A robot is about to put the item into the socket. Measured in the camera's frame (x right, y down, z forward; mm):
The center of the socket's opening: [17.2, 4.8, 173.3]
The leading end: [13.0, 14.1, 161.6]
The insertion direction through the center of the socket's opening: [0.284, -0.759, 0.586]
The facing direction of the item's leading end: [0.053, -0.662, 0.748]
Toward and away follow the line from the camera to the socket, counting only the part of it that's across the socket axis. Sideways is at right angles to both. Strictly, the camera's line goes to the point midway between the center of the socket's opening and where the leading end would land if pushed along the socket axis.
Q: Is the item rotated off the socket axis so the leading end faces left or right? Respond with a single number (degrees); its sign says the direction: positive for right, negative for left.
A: -12
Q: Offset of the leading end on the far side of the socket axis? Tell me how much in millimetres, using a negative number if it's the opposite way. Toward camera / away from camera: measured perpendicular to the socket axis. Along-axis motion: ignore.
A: -3.6
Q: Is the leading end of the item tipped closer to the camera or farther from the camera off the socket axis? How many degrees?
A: 12° farther
